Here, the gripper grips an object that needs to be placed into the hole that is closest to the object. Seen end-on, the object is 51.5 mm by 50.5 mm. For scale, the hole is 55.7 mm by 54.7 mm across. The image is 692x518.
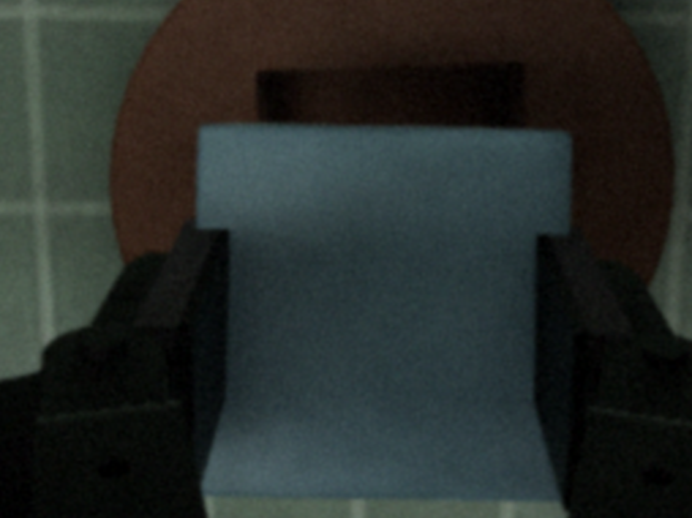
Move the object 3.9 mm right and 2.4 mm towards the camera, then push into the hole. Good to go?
Not yet. Tilt the object's tail end 15 degrees away from the camera, pivoting on its leading end. Turn it 3 degrees counterclockwise, as seen from its tail end. Then make that move, and slide it straight in.
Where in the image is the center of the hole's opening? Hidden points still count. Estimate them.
[393, 192]
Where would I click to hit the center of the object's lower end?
[379, 263]
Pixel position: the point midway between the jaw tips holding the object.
[381, 301]
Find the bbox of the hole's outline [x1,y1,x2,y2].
[254, 61, 525, 317]
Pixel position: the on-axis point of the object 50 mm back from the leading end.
[381, 311]
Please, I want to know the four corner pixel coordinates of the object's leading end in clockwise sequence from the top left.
[241, 123], [521, 128], [517, 405], [235, 401]
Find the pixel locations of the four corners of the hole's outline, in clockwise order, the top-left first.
[254, 70], [524, 61], [525, 308], [268, 317]
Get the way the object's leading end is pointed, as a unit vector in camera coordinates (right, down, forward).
[-0.01, 0.04, 1.00]
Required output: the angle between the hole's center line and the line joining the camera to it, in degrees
19 degrees
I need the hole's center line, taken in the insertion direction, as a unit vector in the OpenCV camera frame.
[-0.02, -0.21, 0.98]
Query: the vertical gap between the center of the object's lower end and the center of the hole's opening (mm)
32.7 mm
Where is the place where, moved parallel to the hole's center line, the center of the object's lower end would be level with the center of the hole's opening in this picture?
[376, 205]
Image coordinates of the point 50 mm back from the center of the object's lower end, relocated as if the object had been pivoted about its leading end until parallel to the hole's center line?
[385, 401]
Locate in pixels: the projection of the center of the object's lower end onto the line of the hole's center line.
[399, 249]
